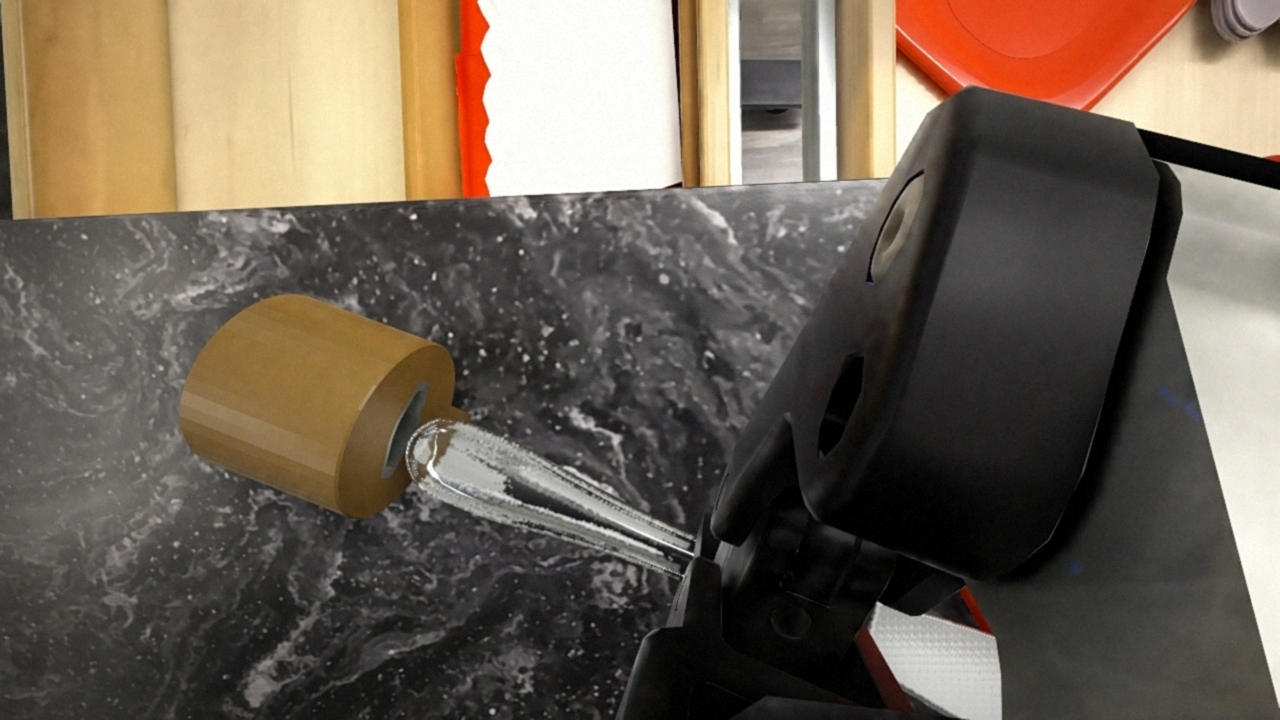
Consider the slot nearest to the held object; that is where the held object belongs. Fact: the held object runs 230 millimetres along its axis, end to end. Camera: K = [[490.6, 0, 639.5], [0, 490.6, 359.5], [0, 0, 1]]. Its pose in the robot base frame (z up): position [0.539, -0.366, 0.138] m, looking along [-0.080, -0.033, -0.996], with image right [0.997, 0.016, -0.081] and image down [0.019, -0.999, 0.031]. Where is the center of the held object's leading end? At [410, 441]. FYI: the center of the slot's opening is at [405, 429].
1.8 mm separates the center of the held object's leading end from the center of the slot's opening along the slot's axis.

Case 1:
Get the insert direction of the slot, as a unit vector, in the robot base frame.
[-0.95, 0.32, 0.00]
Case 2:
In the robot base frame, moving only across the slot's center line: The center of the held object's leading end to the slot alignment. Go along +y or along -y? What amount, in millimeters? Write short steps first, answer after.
Move toward the bottom of the picture ≈ -2.5 mm, along [-0.30, -0.89, 0.35]
Move to the far side ≈ -1.8 mm, along [-0.11, -0.33, -0.94]
y: -2.5 × -0.89 + -1.8 × -0.33 = 2.8 mm
So: 2.8 mm +y
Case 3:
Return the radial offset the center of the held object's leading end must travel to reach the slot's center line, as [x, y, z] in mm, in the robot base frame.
[0.9, 2.8, 0.8]
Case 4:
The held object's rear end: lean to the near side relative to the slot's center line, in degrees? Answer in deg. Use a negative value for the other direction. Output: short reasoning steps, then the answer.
If it were straight, the held object would be seen about 66° from end-on
It's seen about 61° from end-on
Its rear end leans 66 - 61 = 5° to the near side, so its leading end points to the far side
So: 5
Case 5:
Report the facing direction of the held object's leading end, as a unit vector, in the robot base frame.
[-0.95, 0.31, -0.09]
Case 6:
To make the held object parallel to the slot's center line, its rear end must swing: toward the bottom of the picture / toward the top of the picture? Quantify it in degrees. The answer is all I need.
1° up
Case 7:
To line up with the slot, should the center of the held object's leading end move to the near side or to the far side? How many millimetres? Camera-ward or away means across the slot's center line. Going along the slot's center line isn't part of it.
1.8 mm to the near side
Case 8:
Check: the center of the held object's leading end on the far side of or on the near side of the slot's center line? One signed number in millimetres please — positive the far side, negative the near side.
1.8
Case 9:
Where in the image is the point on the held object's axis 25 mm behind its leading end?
[496, 477]
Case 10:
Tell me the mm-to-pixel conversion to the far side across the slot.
1.7
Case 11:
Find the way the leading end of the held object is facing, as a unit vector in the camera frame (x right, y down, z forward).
[-0.93, -0.33, 0.16]
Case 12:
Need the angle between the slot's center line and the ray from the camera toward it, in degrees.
65
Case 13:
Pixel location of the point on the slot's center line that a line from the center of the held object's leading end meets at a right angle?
[412, 431]
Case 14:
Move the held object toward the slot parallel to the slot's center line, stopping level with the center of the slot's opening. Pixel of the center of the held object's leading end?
[403, 439]
